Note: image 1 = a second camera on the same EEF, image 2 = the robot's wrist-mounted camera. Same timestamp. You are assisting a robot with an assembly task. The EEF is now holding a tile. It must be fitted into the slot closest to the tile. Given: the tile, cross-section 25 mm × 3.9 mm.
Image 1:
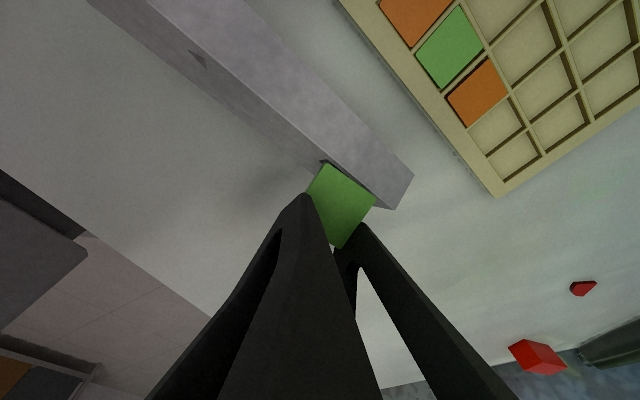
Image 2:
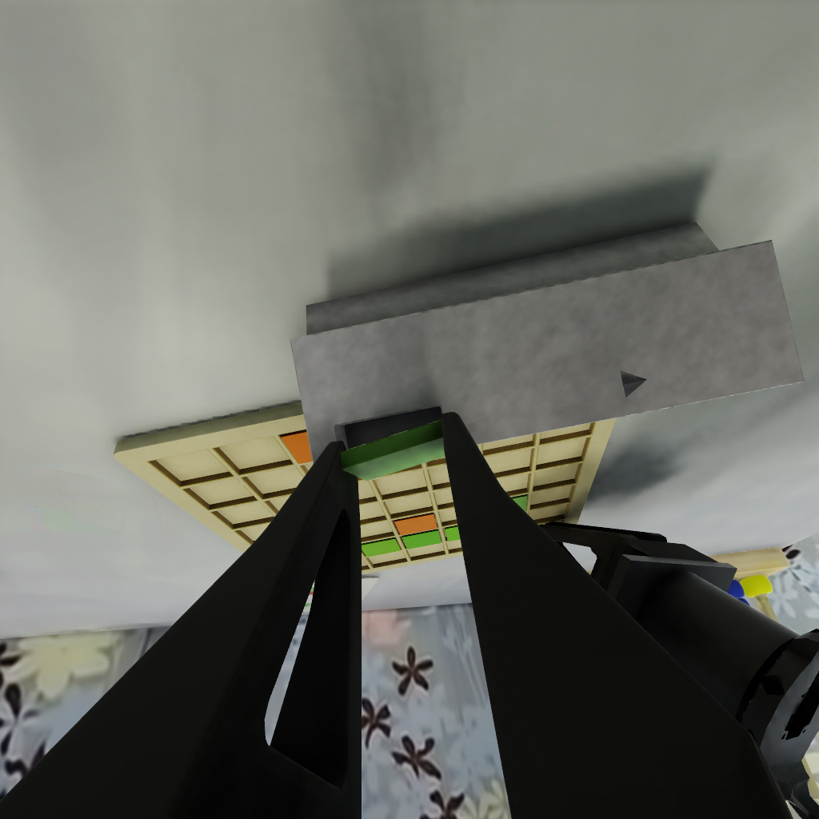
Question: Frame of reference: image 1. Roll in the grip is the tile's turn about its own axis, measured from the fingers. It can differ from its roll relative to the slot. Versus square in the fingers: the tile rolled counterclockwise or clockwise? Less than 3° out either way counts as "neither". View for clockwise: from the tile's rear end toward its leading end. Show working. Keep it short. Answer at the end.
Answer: Across its leading end, its midline runs from [325, 161] to [375, 197]
Square in the fingers, that would run from [326, 161] to [373, 196]
So it's rolled about 9° counterclockwise
So: counterclockwise

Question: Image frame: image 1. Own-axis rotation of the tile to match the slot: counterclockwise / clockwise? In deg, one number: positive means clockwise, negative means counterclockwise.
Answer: +7

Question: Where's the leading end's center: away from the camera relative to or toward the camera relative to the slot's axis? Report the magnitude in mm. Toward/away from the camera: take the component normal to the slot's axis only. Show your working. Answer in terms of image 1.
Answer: Leading end at [351, 180], slot at [348, 181]
Gap along the axis ≈ 1.9 mm
Pushed straight in, it lands at [354, 176]
Its miss has a component of 7.2 px toward the camera
Scale that way ≈ 0.76 px/mm
Offset = 7.2 / 0.76 = 9.5 mm
So: toward, 9.5 mm

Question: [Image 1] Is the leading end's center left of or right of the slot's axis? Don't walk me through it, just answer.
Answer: right

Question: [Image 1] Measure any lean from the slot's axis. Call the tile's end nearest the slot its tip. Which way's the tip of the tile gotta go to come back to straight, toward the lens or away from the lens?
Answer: Away

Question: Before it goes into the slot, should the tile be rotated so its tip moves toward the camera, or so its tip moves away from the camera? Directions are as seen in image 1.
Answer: It should be rotated so its tip moves away from the camera.

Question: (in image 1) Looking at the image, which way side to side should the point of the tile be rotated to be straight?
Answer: Left

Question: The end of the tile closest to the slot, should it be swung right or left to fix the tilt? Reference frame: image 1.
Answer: It should be swung left.

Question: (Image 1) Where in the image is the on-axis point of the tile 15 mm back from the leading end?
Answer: [329, 212]

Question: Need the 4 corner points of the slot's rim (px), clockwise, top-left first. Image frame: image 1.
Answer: [318, 160], [326, 158], [377, 200], [365, 198]

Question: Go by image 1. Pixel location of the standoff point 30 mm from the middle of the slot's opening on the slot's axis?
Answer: [310, 242]

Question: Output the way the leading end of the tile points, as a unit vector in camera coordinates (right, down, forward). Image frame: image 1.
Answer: [0.56, -0.82, -0.08]

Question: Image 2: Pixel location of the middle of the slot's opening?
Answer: [390, 429]

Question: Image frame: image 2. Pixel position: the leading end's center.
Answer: [408, 460]

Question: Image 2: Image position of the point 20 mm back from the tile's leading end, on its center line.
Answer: [396, 447]

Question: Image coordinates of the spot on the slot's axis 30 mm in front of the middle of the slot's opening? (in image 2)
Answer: [377, 430]

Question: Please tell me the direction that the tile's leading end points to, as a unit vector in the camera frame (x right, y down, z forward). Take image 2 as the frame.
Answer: [0.14, 0.24, 0.96]

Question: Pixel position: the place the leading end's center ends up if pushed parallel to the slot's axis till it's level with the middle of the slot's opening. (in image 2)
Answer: [409, 459]

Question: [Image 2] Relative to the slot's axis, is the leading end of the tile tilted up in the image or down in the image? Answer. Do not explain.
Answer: down

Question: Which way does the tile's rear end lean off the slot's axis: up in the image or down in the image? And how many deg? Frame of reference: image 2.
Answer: up, 12°
